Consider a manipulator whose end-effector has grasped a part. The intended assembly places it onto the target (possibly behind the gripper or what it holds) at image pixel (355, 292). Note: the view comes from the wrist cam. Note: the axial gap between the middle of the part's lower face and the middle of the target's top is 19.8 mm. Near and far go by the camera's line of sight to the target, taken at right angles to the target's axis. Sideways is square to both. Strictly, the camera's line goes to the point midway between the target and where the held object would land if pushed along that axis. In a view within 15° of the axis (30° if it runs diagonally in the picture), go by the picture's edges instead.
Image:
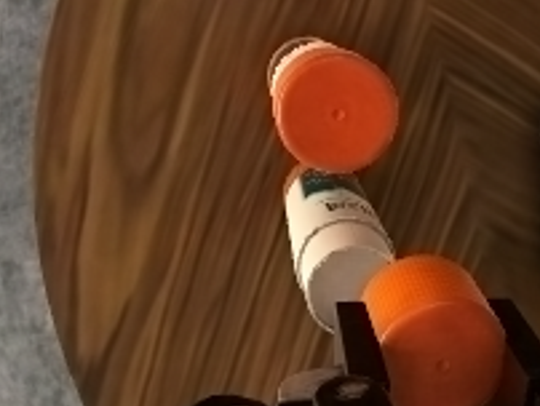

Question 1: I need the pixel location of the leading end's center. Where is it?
(420, 314)
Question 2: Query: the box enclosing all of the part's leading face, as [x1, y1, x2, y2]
[357, 254, 481, 369]
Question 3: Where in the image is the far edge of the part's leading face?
(440, 364)
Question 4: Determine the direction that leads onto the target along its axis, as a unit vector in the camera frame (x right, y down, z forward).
[-0.04, -0.38, 0.92]
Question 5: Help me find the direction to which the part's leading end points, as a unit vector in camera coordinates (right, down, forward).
[-0.02, -0.41, 0.91]
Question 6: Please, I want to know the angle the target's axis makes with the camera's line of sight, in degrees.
22°
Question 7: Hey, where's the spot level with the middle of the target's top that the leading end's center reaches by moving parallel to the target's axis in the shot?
(403, 282)
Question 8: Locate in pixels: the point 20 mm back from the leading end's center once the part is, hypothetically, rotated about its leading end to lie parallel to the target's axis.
(440, 352)
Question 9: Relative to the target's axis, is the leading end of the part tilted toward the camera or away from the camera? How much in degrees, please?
Toward, 1°
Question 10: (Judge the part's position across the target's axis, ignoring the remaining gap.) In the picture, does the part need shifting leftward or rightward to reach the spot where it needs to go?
It needs shifting leftward.
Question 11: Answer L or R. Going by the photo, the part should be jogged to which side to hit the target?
L
